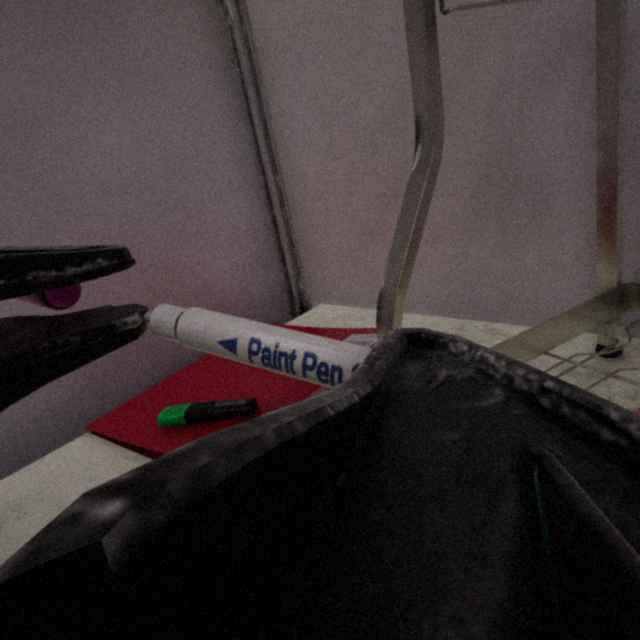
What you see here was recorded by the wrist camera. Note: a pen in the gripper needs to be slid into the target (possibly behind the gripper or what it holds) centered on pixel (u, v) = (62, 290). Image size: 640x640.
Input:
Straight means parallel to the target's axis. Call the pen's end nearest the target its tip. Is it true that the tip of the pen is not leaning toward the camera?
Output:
No
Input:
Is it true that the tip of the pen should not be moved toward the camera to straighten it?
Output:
Yes
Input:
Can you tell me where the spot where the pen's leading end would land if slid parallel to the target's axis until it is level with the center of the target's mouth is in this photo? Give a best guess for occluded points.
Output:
(88, 303)
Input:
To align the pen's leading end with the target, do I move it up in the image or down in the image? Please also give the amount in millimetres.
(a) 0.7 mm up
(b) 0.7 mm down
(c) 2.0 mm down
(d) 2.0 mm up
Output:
d
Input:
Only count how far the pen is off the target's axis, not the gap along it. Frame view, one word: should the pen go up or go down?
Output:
up
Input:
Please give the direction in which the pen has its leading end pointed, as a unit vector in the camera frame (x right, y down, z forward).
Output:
[-0.88, -0.19, 0.44]
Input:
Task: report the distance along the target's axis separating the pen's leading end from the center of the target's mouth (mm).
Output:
29.7 mm
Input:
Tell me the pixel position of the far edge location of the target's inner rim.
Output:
(78, 294)
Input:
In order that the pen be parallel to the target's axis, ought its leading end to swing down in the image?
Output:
yes
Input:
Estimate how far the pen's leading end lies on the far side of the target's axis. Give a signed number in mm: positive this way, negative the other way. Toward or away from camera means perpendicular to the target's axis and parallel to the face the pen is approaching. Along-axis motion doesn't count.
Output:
7.7
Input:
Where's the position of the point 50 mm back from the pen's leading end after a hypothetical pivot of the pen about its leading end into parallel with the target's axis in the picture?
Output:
(299, 348)
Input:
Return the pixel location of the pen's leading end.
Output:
(145, 315)
